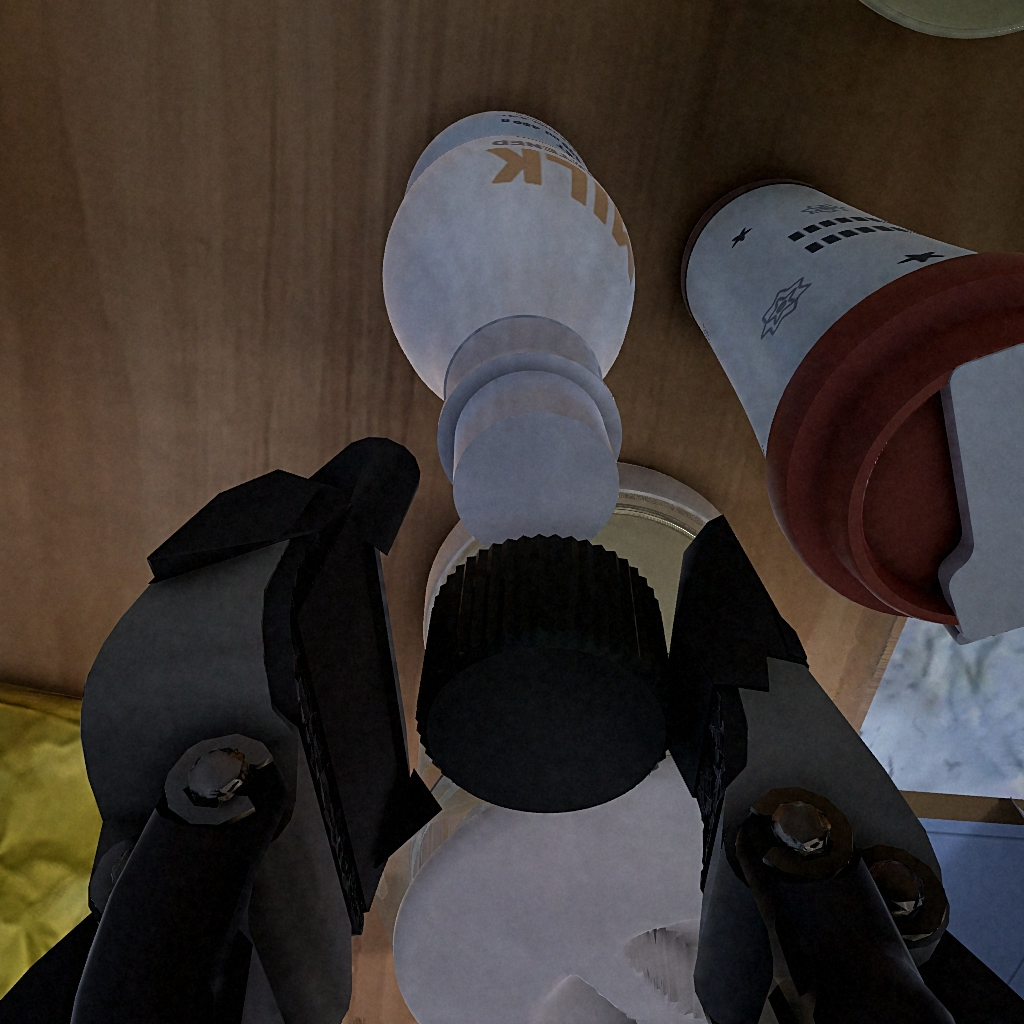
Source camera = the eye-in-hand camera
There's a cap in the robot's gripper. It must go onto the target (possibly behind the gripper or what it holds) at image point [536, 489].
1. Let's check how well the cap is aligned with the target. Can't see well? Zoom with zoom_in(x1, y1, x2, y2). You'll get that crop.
zoom_in(270, 310, 840, 880)
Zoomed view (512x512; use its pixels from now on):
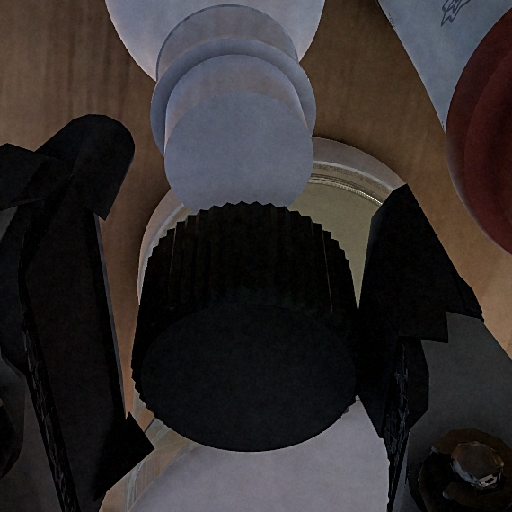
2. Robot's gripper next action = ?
Tilt the cap's back end 5° right and 4° to the near side, pivoting on its leading end. Shift the cap 1.1 mm right and 7.9 mm to the near side. Then push it straight on.
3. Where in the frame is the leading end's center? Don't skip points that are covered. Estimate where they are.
(247, 284)
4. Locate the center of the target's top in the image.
(239, 161)
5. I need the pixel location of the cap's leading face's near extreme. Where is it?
(236, 201)
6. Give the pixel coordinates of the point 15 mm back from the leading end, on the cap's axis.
(247, 357)
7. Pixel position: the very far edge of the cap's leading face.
(257, 357)
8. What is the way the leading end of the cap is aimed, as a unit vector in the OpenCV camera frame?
[0.03, -0.56, 0.83]
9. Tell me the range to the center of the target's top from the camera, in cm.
14.3 cm
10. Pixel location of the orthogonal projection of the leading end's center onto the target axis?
(249, 241)
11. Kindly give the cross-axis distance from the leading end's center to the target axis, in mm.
8.0 mm
